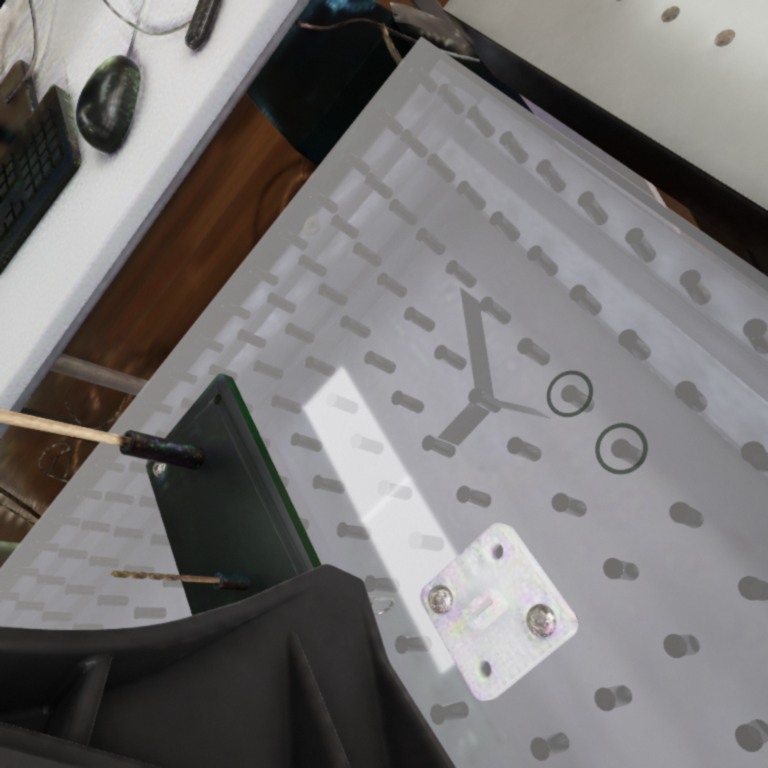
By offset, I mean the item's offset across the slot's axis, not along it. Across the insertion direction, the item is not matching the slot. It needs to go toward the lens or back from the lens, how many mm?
Toward the lens, 5.6 mm.
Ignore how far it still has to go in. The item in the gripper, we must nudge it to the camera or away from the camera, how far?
To the camera, 5.6 mm.
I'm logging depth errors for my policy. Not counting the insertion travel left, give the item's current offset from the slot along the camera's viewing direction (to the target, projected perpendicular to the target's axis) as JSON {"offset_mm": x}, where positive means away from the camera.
{"offset_mm": 5.6}
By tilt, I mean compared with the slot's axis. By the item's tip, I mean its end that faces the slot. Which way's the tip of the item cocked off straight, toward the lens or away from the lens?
Toward
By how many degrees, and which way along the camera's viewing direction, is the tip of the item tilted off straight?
6° toward the camera
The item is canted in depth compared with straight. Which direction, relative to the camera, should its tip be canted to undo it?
Away from the camera
